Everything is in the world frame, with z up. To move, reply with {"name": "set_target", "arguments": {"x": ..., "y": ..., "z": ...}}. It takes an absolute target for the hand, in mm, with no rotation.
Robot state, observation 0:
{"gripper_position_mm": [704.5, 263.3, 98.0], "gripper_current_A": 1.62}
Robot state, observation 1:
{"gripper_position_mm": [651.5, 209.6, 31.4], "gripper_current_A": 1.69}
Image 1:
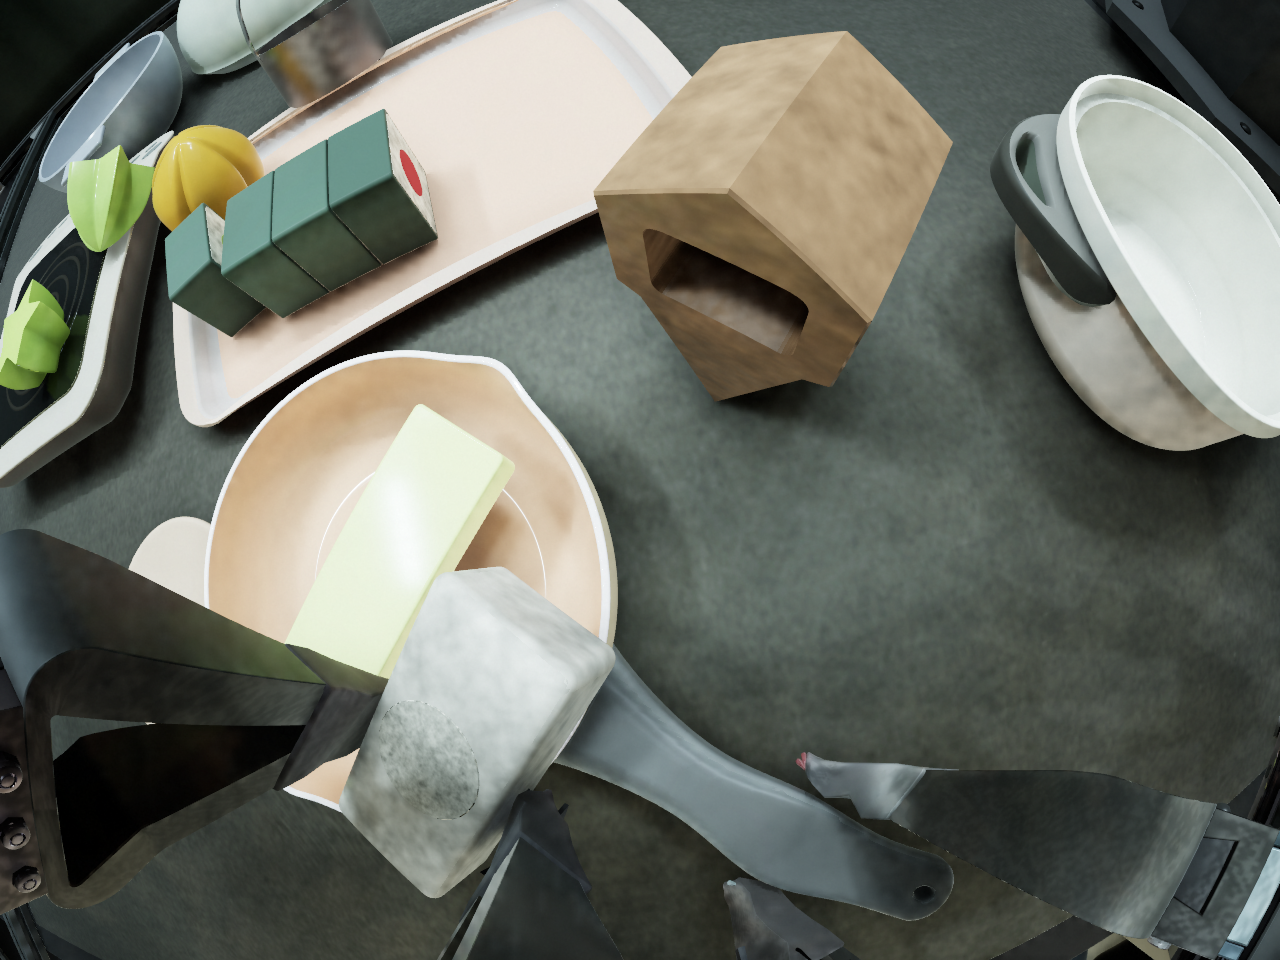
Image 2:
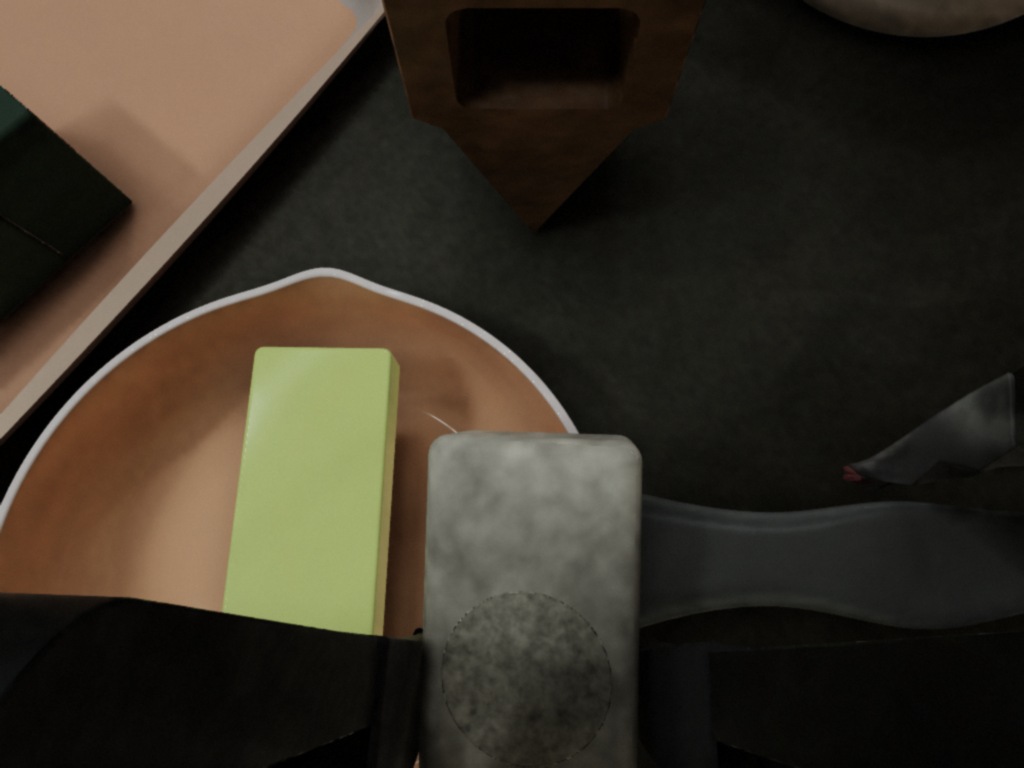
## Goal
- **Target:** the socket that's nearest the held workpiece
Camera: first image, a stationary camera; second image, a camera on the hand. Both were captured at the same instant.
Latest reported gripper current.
1.69 A
